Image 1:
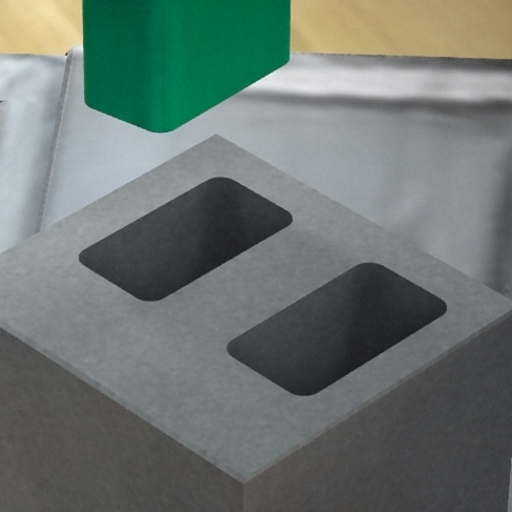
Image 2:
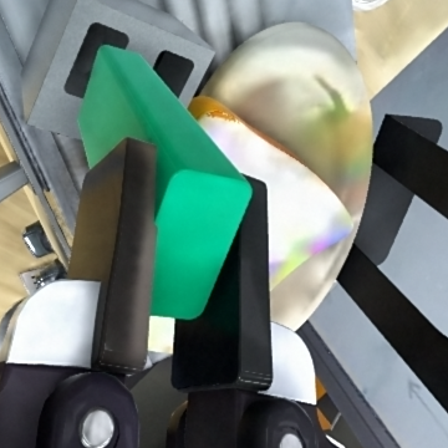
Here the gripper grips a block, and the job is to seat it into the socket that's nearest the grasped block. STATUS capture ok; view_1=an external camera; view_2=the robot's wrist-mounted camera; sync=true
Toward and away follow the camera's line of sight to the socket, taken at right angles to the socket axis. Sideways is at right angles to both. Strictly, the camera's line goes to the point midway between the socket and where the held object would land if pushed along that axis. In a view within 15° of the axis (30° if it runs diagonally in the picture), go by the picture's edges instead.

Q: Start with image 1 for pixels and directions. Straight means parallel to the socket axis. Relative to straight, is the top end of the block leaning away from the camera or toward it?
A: It leans 5 degrees away from the camera.

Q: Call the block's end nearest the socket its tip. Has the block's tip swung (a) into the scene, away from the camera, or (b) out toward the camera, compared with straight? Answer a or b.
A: b

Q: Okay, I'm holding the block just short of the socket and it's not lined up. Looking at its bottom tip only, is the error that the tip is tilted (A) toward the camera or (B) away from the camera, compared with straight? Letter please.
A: A

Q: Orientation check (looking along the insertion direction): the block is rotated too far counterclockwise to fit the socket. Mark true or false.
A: True

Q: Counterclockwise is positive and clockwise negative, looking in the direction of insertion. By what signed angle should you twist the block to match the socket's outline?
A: -6°

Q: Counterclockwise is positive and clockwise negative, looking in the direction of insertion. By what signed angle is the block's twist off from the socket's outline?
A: +6°
